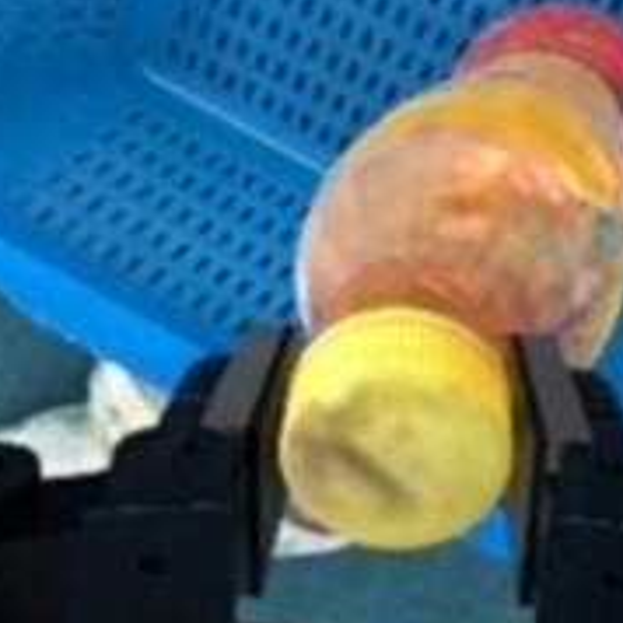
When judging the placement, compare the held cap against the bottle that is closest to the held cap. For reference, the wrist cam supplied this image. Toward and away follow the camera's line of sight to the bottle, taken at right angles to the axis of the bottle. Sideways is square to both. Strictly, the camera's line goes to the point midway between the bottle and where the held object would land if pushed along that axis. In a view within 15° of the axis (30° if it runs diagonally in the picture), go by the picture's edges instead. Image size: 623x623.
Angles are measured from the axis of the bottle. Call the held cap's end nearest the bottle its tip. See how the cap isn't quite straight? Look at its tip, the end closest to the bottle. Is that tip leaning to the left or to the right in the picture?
Left
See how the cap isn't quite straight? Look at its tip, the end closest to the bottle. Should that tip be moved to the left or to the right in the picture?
Right
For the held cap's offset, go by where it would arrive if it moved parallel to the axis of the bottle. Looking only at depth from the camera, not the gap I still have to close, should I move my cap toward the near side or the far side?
Toward the far side.
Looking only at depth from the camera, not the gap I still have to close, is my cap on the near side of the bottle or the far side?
It's on the near side.
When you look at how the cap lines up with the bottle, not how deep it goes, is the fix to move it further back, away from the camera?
Yes
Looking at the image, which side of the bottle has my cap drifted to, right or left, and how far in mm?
Right, 2 mm
